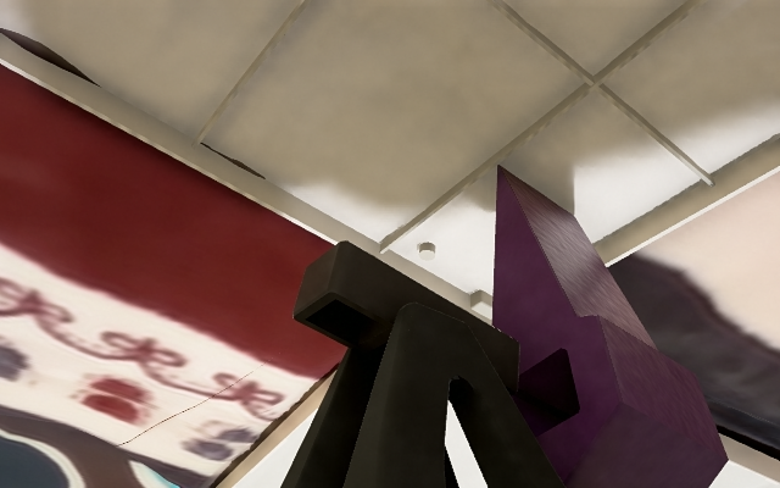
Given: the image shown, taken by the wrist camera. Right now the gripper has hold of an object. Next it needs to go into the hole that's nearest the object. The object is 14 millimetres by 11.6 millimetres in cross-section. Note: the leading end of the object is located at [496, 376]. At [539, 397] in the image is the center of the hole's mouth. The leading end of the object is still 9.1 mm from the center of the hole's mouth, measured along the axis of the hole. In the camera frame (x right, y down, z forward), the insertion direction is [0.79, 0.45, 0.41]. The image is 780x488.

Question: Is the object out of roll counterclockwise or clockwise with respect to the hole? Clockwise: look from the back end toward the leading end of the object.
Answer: clockwise
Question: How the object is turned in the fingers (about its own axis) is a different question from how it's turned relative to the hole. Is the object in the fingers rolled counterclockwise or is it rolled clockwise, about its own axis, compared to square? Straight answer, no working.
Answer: clockwise
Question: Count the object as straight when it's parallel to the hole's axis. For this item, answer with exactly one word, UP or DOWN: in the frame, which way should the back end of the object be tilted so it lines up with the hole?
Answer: DOWN
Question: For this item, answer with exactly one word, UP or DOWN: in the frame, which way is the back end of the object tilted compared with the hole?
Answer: UP
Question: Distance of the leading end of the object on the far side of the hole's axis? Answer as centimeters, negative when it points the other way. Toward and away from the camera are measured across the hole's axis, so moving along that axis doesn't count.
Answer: 0.34
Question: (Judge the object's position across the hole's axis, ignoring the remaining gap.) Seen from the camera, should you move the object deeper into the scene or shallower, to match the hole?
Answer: Shallower
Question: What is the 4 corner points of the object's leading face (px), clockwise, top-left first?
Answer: [475, 361], [523, 340], [521, 393], [470, 411]
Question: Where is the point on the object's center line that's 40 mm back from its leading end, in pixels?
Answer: [334, 286]
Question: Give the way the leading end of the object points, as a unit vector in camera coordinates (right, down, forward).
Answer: [0.78, 0.48, 0.40]
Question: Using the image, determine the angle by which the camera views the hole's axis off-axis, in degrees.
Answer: 49°
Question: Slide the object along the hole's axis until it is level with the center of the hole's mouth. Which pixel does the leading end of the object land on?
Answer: [528, 392]
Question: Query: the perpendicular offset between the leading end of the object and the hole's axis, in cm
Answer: 0.34 cm
